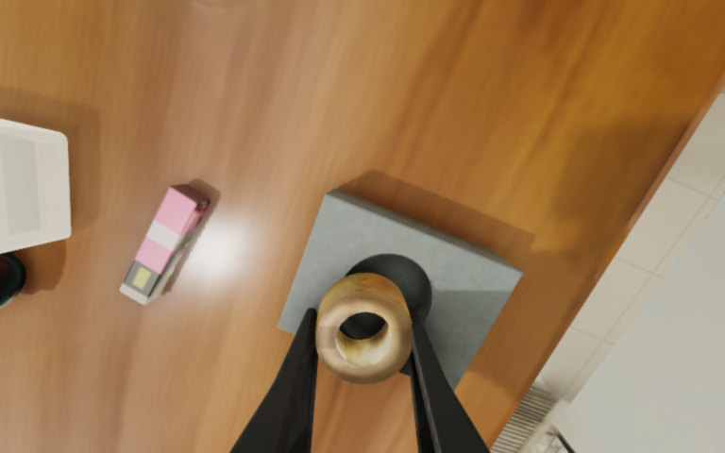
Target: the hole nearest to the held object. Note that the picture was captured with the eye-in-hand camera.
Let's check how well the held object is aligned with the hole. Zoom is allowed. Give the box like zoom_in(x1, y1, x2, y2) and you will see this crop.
zoom_in(210, 170, 450, 410)
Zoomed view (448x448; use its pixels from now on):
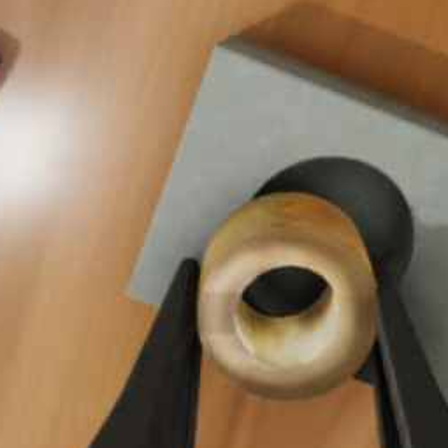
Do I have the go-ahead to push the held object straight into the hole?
No. Shift the held object 11 mm right and 8 mm towards the camera. Then guide it straight in.
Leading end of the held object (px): (282, 273)
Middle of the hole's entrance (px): (323, 245)
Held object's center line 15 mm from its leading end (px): (280, 311)
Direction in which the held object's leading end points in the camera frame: [0.02, -0.23, 0.97]
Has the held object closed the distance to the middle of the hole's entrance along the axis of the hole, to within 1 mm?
Yes
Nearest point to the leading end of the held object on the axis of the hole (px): (323, 247)
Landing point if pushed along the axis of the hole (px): (282, 271)
